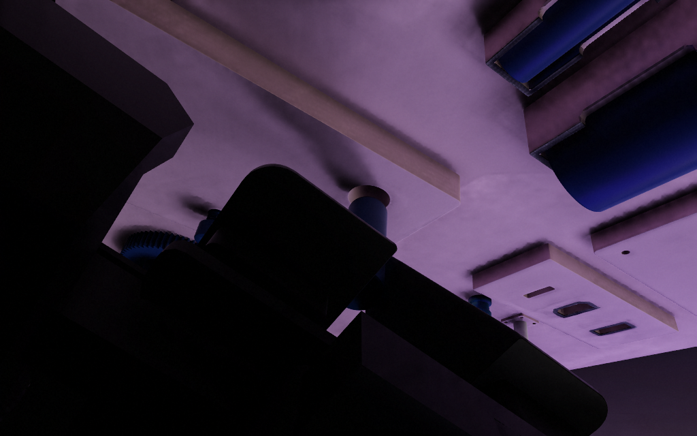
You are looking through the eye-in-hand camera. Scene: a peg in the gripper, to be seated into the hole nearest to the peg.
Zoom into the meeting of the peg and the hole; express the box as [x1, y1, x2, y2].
[320, 160, 420, 260]
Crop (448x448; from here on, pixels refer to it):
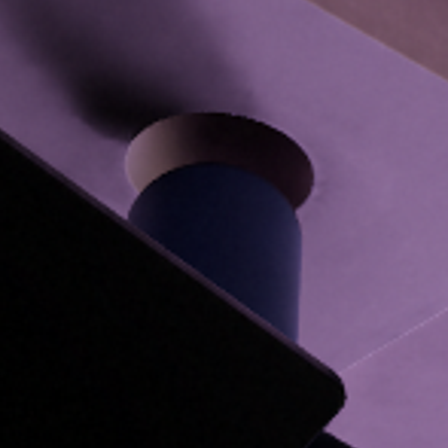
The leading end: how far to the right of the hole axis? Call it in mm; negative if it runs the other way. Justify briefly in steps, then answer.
Leading end at [213, 239], hole at [219, 173]
Gap along the axis ≈ 8.8 mm
Pushed straight in, it lands at [222, 161]
Its miss has a component of 2.3 px right
Scale that way ≈ 10.9 px/mm
Offset = 2.3 / 10.9 = 0.2 mm
Answer: 0.2
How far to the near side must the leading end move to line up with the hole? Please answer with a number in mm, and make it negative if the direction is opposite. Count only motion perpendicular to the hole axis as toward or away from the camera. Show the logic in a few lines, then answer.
Leading end at [213, 239], hole at [219, 173]
Gap along the axis ≈ 8.8 mm
Pushed straight in, it lands at [222, 161]
Its miss has a component of 12.3 px to the near side
Scale that way ≈ 6.61 px/mm
Offset = 12.3 / 6.61 = 1.9 mm
Answer: -1.9
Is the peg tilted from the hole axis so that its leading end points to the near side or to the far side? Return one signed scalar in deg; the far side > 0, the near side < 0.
26
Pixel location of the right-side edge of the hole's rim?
[312, 184]
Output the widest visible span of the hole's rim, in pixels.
187
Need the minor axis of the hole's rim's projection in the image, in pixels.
113
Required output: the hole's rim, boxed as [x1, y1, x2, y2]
[126, 113, 312, 228]
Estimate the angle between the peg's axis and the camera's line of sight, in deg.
28
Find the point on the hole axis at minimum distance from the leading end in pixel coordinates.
[209, 251]
